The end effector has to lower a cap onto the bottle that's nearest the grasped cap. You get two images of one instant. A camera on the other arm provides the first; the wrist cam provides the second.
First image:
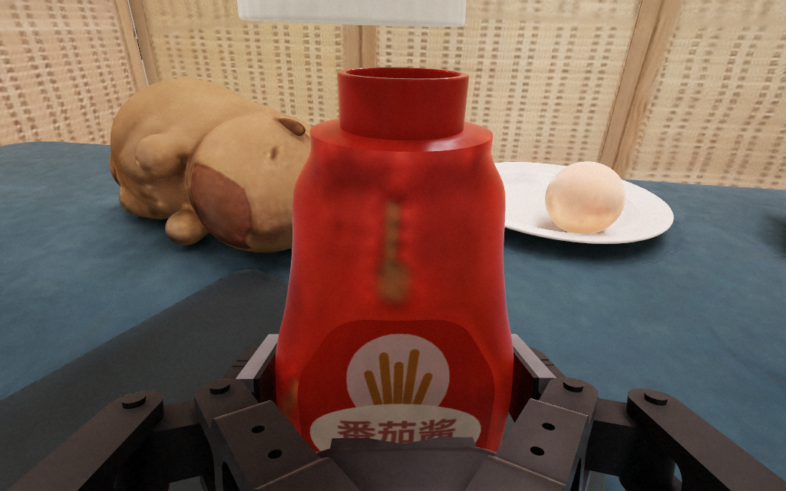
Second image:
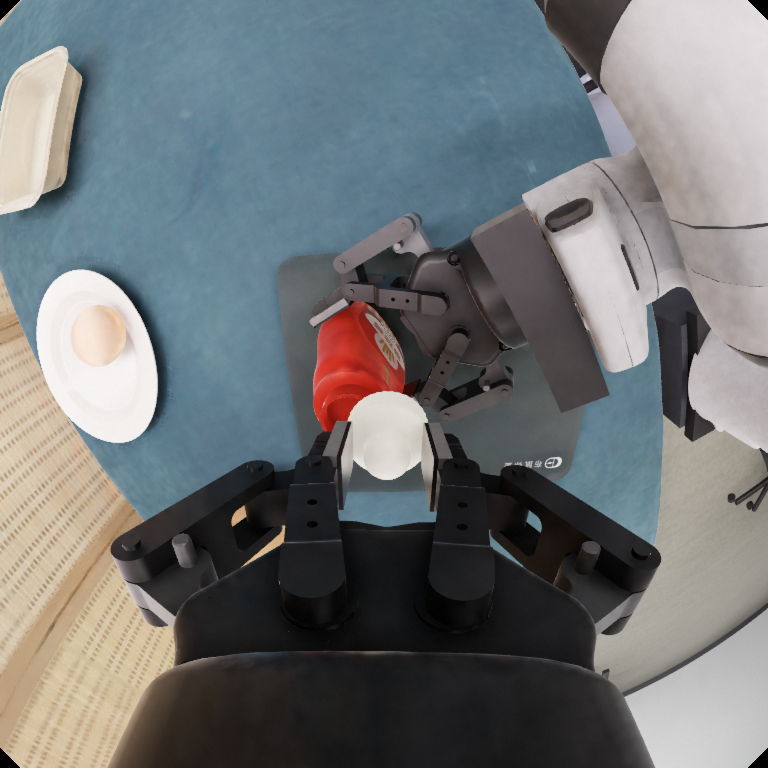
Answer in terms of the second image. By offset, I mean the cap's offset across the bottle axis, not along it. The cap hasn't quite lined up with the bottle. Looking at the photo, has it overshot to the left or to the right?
It has overshot to the right.
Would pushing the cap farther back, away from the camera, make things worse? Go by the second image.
No
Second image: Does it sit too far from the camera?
No.
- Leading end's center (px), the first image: (354, 23)
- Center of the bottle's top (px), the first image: (402, 72)
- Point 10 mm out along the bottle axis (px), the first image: (404, 21)
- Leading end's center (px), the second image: (387, 427)
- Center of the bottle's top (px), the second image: (349, 420)
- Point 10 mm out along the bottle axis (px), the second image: (347, 430)
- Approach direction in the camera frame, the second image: [0.02, -0.39, 0.92]
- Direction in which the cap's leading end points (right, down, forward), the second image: [0.02, -0.39, 0.92]
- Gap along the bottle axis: 9.2 mm
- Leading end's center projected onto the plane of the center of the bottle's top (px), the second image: (387, 418)
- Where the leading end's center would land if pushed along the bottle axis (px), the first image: (355, 79)
